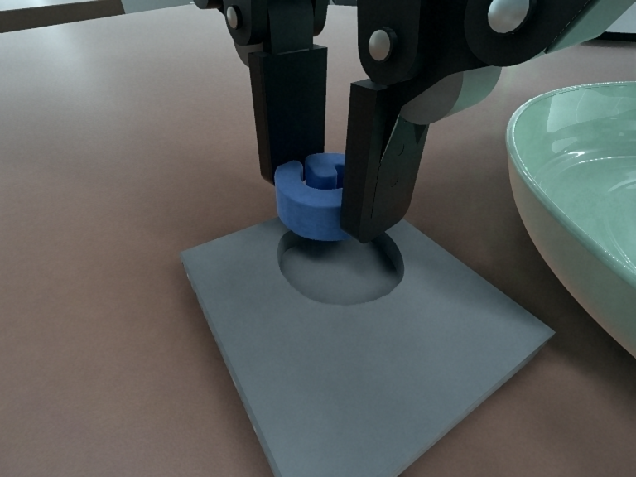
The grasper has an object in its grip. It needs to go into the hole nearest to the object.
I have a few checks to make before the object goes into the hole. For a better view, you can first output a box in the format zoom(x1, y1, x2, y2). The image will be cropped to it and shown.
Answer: zoom(260, 100, 500, 340)
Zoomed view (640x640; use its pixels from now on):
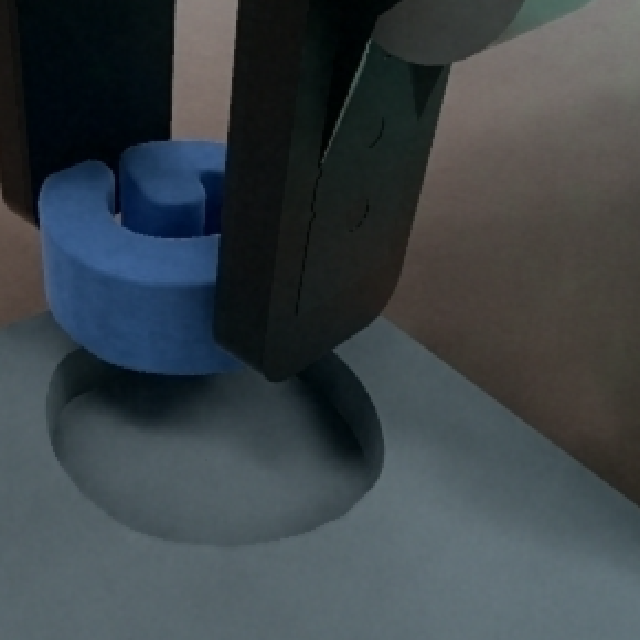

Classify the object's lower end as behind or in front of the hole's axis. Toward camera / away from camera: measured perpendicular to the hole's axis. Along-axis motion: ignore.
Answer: Behind

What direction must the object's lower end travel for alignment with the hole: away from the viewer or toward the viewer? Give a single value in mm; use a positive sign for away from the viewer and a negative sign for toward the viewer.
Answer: -18

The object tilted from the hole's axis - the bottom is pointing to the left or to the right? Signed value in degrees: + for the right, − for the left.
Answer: 0

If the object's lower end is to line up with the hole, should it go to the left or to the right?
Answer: Right

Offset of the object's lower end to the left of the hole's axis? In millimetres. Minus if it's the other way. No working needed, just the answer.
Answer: 4
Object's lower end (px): (176, 292)
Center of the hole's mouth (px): (209, 413)
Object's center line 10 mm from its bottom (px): (178, 219)
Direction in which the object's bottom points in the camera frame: [-0.01, 0.76, 0.65]
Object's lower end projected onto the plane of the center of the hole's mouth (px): (175, 308)
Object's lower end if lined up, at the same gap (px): (210, 397)
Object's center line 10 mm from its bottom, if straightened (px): (178, 220)
